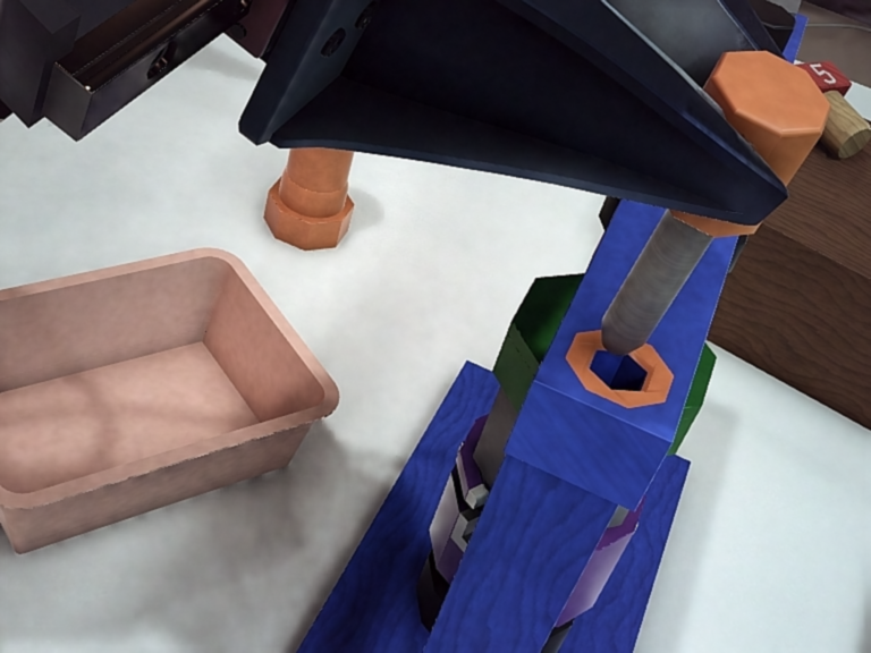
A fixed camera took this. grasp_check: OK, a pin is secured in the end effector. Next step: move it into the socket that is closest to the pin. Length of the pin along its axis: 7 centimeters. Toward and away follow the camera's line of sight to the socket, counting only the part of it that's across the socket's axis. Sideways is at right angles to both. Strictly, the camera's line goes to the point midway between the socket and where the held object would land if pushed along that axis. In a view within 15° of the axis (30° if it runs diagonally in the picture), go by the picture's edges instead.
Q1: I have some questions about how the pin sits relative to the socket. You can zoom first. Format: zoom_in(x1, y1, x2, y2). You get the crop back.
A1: zoom_in(530, 170, 780, 420)
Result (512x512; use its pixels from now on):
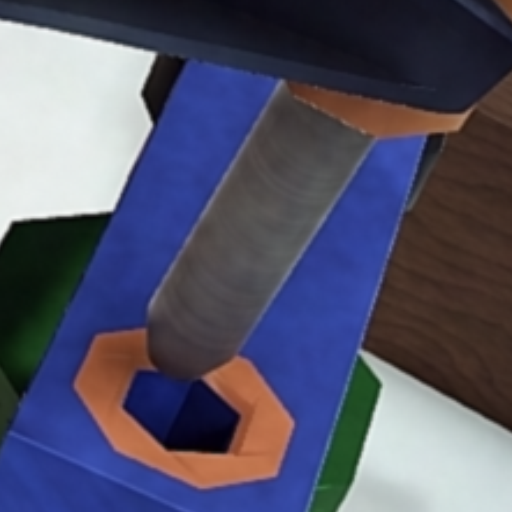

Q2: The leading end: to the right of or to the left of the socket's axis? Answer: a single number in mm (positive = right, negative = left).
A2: -3

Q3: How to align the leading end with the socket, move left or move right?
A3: Right

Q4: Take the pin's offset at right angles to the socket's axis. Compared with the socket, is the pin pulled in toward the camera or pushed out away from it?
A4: Pushed out

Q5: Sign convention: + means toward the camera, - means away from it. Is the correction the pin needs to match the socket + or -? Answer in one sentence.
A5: The correction is +.

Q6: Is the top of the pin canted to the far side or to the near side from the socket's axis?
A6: Near side

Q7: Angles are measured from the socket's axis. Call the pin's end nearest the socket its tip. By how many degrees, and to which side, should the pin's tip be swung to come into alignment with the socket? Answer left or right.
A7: 5 degrees, right

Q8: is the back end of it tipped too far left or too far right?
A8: right
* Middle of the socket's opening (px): x=184, y=404
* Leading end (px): x=175, y=356
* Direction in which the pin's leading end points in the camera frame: [-0.26, 0.60, 0.75]
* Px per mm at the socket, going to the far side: 6.2
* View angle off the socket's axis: 51°
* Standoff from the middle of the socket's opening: 4 mm
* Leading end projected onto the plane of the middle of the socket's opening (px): x=163, y=383
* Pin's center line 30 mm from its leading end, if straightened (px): x=284, y=124
